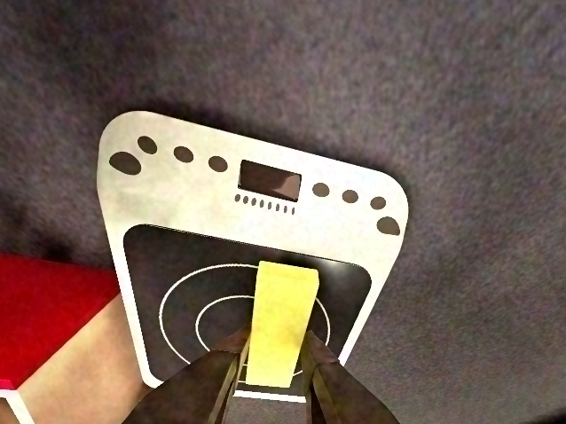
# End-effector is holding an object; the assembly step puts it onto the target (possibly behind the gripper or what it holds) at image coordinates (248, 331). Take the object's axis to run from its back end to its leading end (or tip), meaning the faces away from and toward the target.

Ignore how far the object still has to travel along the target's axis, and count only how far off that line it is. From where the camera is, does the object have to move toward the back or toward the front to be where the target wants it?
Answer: back
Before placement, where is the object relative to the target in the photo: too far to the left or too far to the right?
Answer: It's too far to the right.
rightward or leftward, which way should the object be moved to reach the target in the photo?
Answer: leftward
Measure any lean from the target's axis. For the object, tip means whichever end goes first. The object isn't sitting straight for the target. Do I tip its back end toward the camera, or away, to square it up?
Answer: Toward
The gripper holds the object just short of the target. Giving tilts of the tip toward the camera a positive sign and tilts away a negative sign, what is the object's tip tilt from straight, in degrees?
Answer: +2°
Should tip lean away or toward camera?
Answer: away
